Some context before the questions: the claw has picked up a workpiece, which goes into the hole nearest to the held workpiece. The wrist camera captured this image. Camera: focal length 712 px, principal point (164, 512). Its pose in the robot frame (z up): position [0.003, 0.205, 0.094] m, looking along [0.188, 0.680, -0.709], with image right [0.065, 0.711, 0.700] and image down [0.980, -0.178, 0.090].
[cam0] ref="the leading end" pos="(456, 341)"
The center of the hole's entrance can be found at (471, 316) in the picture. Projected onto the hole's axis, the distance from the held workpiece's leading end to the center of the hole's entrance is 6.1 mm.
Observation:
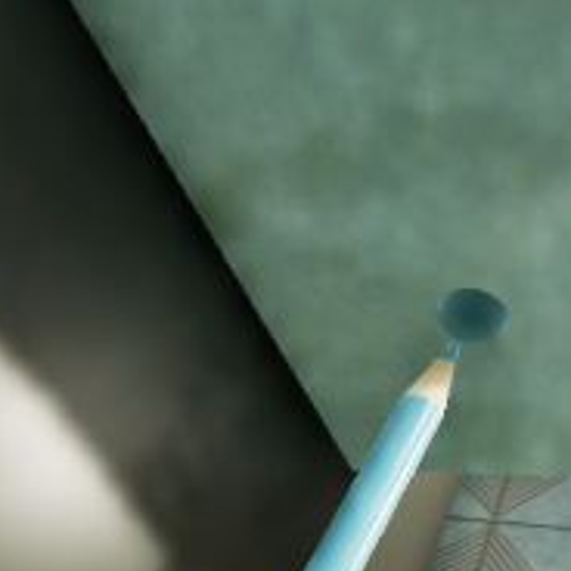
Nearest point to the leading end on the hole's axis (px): (459, 341)
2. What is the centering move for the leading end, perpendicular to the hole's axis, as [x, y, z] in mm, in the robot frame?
[0.0, 0.0, 0.4]
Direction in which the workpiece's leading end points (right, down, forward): [0.52, -0.80, 0.30]
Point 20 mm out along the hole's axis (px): (428, 404)
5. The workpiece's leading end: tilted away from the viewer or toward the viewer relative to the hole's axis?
Toward
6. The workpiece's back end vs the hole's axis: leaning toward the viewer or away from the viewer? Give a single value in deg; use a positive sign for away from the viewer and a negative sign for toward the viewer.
5
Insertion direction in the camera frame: [0.49, -0.78, 0.39]
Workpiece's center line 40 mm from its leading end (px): (346, 546)
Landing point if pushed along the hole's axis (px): (469, 316)
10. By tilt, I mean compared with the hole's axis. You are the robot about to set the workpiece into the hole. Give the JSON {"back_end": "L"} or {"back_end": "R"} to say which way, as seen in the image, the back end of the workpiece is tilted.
{"back_end": "L"}
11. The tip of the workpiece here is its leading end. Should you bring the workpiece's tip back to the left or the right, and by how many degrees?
The left, 2°
